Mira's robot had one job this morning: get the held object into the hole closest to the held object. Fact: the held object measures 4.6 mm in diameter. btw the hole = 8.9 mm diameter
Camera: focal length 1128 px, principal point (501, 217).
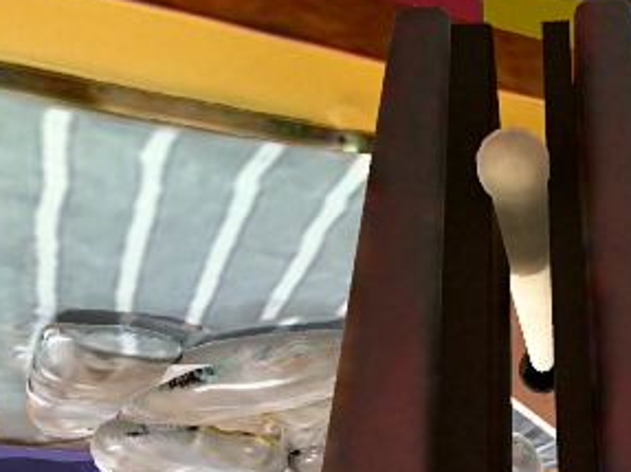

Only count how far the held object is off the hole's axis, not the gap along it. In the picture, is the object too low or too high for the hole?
It's too high in the picture.
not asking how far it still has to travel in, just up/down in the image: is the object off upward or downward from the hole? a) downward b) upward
b
